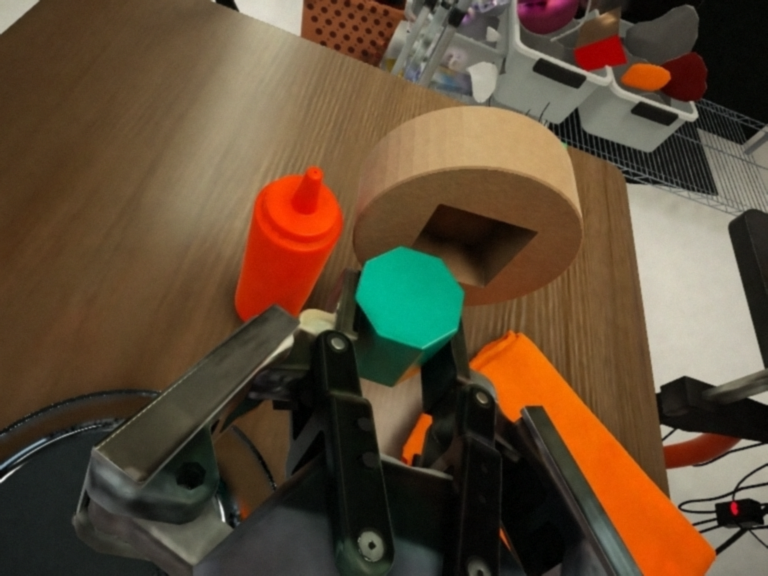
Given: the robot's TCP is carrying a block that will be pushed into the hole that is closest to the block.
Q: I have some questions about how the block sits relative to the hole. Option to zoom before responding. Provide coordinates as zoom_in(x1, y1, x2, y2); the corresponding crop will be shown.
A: zoom_in(170, 70, 570, 470)
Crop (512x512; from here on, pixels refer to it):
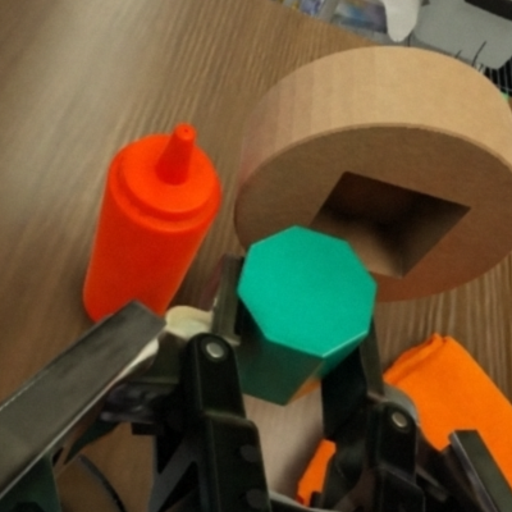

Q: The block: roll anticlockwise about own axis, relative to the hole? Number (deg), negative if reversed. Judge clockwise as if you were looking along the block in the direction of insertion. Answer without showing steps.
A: 4

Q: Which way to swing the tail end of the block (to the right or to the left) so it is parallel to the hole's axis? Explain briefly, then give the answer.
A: Leading end at [301, 267]
30 mm back along its center line: [284, 353]
If it were straight, that would be at [296, 355]
The difference has a component of 12.2 px to the left
At about 3.5 px/mm, that's 12.2 / 3.5 = 3.5 mm
Its tail end leans asin(3.5 / 30) = 7° that way, so its leading end points to the right
So: right

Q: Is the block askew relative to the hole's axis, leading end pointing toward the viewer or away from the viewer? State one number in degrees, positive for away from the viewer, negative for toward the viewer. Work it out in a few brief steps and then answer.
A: If it were straight, the block would be seen about 57° from end-on
It's seen about 56° from end-on
Its tail end leans 57 - 56 = 1° toward the viewer, so its leading end points away from the viewer
So: 1

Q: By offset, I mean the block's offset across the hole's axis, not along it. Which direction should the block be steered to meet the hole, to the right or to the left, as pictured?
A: It should be steered to the right.

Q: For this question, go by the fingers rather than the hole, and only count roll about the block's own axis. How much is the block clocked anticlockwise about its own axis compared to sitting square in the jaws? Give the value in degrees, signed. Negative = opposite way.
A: 10

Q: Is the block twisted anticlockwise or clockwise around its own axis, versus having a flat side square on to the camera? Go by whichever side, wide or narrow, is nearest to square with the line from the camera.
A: clockwise

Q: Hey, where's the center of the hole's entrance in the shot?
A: [376, 231]

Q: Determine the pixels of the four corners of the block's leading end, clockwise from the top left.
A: [291, 222], [351, 241], [310, 304], [259, 289]

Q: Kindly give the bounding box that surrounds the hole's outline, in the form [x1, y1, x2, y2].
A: [292, 170, 472, 279]

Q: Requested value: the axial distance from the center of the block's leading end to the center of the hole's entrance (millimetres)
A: 15.7

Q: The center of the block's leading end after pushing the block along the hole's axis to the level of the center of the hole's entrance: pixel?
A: [304, 227]
